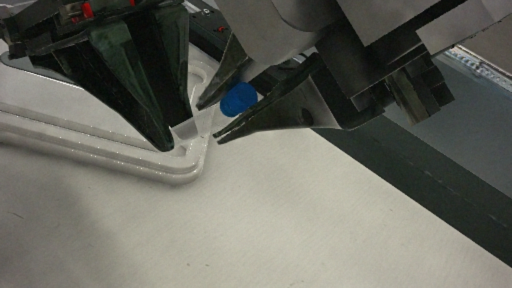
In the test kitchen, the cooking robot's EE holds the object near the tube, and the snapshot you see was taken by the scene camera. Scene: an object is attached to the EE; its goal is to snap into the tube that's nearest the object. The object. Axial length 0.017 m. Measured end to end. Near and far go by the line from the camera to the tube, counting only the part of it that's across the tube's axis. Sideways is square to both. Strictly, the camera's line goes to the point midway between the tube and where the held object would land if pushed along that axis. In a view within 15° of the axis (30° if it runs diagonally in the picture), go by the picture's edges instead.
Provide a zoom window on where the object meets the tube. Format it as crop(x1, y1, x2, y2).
crop(180, 60, 280, 160)
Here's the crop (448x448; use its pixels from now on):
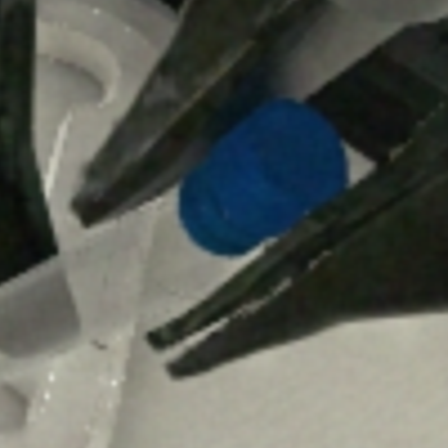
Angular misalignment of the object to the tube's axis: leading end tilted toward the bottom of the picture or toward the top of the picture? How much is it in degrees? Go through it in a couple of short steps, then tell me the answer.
Leading end at (212, 216)
10 mm back along its center line: (264, 179)
If it were straight, that would be at (262, 192)
The difference has a component of 11.0 px toward the top of the picture
At about 9.39 px/mm, that's 11.0 / 9.39 = 1.2 mm
Its tail end leans asin(1.2 / 10) = 7° that way, so its leading end points toward the bottom of the picture
Answer: 7° down
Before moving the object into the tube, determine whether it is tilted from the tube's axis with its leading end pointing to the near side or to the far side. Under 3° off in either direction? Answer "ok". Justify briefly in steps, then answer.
Leading end at (212, 216)
10 mm back along its center line: (264, 179)
If it were straight, that would be at (262, 192)
The difference has a component of 7.3 px to the far side
At about 7.38 px/mm, that's 7.3 / 7.38 = 1.0 mm
Its tail end leans asin(1.0 / 10) = 6° that way, so its leading end points to the near side
Answer: Near side
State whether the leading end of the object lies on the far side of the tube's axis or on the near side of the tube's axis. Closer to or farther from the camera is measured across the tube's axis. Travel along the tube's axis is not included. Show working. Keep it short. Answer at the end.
Leading end at (212, 216), tube at (183, 247)
Gap along the axis ≈ 15.5 mm
Pushed straight in, it lands at (141, 252)
Its miss has a component of 40.3 px to the near side
Scale that way ≈ 7.06 px/mm
Offset = 40.3 / 7.06 = 5.7 mm
Answer: Near side
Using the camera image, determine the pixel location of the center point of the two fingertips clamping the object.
(93, 288)
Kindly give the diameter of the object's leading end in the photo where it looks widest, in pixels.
100
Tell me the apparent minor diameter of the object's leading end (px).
73
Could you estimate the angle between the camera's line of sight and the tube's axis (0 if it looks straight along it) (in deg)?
36
